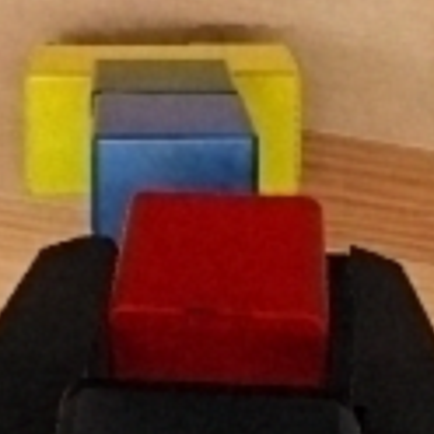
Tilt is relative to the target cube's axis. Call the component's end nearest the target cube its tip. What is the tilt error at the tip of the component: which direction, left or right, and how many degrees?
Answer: Right, 8.2°
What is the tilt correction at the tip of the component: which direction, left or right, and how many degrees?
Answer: Left, 8.2°
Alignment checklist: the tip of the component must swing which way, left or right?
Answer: left
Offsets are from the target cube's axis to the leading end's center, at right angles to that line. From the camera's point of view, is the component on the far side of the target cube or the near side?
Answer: The far side
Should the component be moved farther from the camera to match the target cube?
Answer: No
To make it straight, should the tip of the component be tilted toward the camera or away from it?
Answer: The tip should be tilted 11.7° away from the camera.
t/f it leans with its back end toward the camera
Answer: false
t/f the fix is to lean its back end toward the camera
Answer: true
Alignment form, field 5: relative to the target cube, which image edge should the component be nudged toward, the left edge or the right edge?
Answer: Left edge
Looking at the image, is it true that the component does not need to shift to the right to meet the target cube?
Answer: Yes
